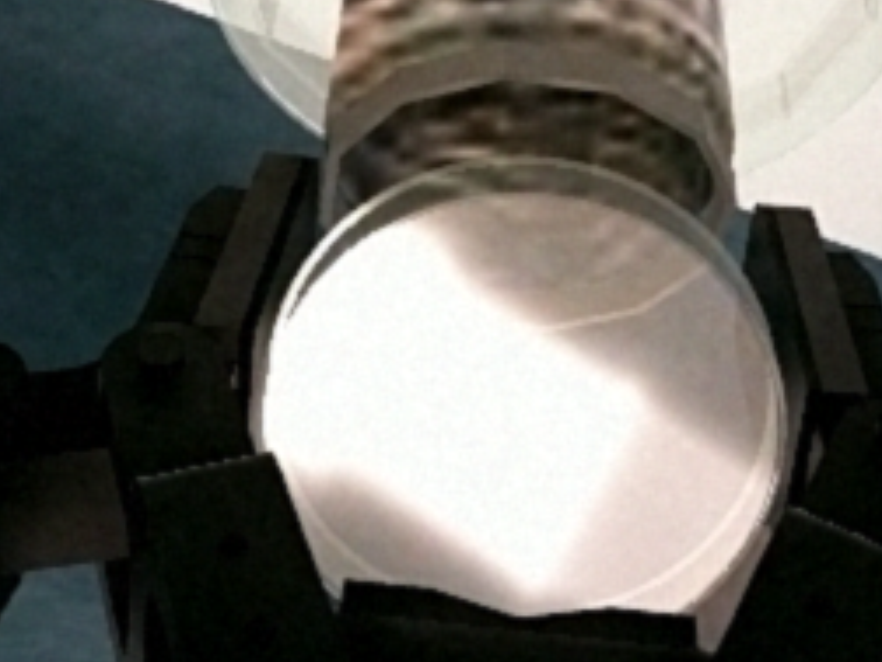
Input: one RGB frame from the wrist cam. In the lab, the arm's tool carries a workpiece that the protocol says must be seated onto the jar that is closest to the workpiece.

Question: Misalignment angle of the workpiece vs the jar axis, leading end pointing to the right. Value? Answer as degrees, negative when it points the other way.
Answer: 0
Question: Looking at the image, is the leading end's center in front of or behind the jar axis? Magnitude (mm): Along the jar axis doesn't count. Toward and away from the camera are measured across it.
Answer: 3 mm behind
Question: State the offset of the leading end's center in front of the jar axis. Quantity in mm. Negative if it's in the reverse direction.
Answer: -3
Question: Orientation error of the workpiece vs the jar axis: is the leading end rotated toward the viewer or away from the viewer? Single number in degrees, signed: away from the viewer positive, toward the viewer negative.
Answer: 27
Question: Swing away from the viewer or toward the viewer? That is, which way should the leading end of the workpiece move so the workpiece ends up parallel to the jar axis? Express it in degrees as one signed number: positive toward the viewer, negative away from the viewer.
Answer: 27
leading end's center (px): (521, 395)
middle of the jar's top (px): (526, 212)
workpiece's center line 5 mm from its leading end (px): (520, 421)
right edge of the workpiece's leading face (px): (777, 402)
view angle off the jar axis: 54°
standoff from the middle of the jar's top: 23 mm
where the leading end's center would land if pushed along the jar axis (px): (526, 225)
